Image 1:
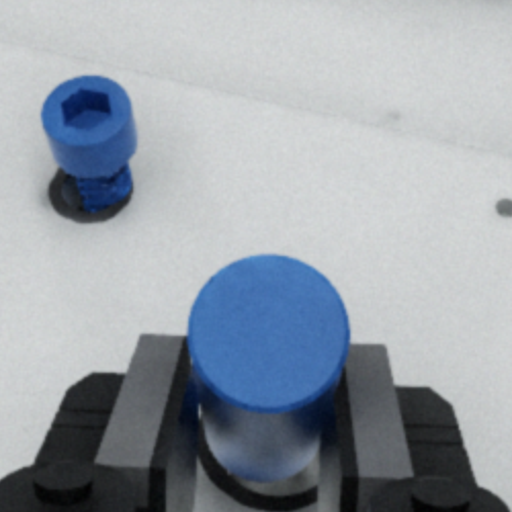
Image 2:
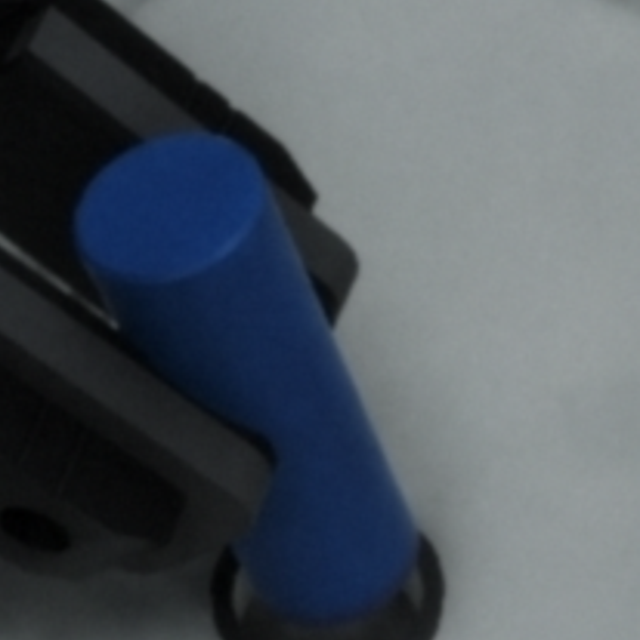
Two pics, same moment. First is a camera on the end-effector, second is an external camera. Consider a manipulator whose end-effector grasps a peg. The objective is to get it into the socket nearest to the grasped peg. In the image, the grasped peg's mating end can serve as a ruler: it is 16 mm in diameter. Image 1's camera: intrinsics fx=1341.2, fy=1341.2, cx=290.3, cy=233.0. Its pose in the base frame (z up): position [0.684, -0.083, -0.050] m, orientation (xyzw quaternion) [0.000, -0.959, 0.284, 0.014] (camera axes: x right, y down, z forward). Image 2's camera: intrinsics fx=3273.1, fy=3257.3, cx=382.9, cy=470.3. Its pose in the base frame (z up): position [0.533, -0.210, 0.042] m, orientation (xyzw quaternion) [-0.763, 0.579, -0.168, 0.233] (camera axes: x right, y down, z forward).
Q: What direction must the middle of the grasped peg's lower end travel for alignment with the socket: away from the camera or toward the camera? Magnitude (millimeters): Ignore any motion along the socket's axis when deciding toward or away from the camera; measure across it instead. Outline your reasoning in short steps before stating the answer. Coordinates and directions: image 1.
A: Image 1: lower end at x=264, y=422, socket at x=278, y=435
Image 2: lower end at x=336, y=558, socket at x=327, y=593
Let g be the gap along the axis, d the offset away from image 1's camera, and s the offset to the right in image 1
s ≈ -2.0 mm
In image 1 it looks 1.5 mm out along the axis: 0.41 g + 0.91 d + 0.01 s = 1.5
In image 2 it looks 3.2 mm out along the axis: 0.52 g - 0.31 d - 0.8 s = 3.2
Solving: g = 3.2 mm, d = 0.2 mm
=> 0.2 mm toward

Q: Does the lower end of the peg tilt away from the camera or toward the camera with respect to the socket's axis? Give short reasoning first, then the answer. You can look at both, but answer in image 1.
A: Lower end at x=264, y=422
50 mm back along its center line: x=266, y=331
If it were straight, that would be at x=269, y=213
The difference has a component of 108.7 px toward the camera
At about 8.54 px/mm, that's 108.7 / 8.54 = 12.7 mm
Its top leans asin(12.7 / 50) = 15° that way, so its lower end points away from the camera
=> away

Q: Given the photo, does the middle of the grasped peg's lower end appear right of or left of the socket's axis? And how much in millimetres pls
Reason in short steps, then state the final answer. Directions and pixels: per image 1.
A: Lower end at x=264, y=422, socket at x=278, y=435
Gap along the axis ≈ 3.2 mm
Pushed straight in, it lands at x=264, y=433
Its miss has a component of 14.6 px left
Scale that way ≈ 7.39 px/mm
Offset = 14.6 / 7.39 = 2.0 mm
=> 2.0 mm left
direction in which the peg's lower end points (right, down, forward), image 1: [-0.02, 0.31, 0.95]
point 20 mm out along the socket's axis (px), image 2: x=321, y=475
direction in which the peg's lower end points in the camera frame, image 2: [0.26, 0.59, 0.76]
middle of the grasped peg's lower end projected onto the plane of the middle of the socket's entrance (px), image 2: x=337, y=577

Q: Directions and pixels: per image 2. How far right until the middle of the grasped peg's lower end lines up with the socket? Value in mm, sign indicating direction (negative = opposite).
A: -0.9

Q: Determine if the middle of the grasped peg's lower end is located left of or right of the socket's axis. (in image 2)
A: right

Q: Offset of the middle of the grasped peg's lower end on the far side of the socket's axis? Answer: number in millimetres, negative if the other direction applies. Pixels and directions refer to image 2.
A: 1.8

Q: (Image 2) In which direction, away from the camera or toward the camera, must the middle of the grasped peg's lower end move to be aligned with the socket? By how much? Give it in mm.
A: 1.8 mm toward
